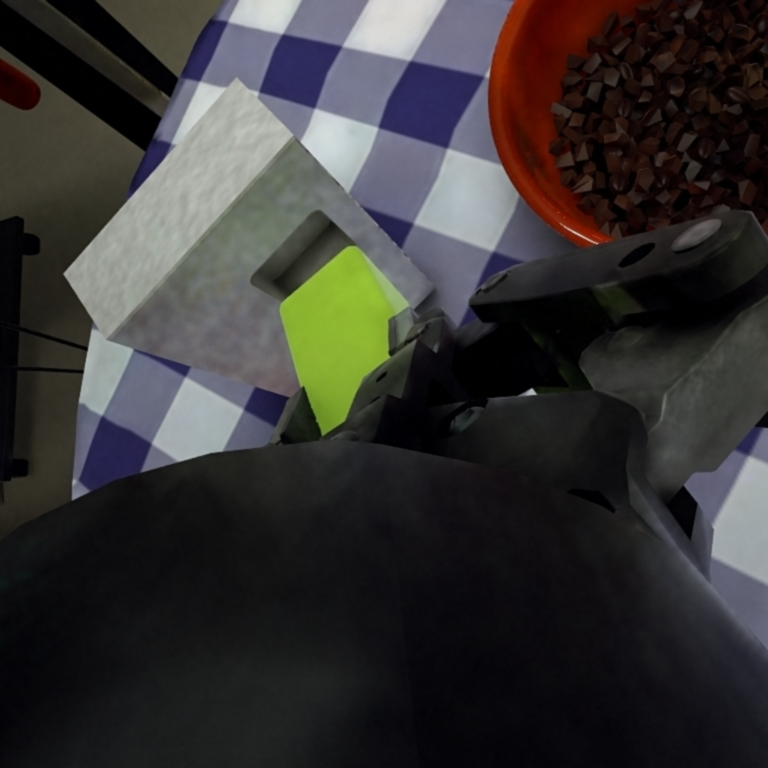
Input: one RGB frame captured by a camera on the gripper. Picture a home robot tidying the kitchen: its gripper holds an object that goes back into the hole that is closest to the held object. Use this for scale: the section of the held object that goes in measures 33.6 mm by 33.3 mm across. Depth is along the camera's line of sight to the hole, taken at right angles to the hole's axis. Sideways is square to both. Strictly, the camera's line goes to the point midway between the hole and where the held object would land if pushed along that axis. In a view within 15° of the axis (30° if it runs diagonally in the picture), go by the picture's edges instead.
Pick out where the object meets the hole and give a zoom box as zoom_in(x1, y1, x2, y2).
zoom_in(180, 140, 480, 440)
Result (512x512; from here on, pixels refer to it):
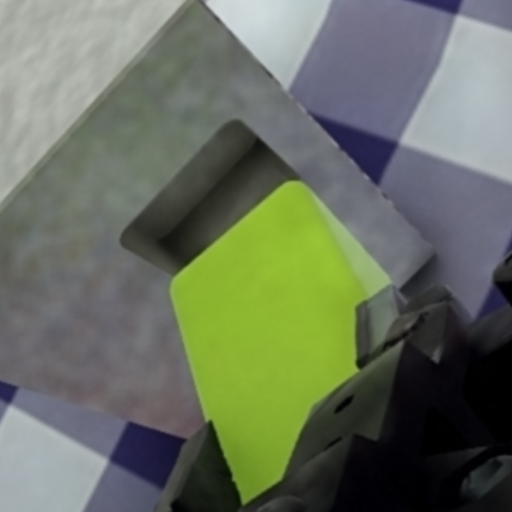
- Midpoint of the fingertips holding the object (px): [329, 410]
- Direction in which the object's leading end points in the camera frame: [-0.27, -0.60, 0.76]
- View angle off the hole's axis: 55 degrees
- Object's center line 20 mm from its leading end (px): [303, 334]

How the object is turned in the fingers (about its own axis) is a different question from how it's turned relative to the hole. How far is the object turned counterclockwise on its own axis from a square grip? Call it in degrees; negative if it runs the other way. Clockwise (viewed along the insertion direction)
1

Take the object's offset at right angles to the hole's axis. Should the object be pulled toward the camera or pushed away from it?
pushed

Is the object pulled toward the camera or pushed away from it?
pulled

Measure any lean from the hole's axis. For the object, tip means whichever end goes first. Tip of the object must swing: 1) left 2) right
1
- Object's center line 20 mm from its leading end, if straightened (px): [340, 348]
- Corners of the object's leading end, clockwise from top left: [163, 281], [292, 171], [389, 277], [268, 375]

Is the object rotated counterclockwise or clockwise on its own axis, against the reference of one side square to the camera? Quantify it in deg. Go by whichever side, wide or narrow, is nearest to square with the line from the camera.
Counterclockwise, 19 degrees
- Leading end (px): [279, 279]
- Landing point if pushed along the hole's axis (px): [211, 202]
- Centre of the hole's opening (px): [214, 209]

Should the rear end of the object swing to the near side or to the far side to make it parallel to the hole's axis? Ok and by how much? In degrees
Far side, 28 degrees
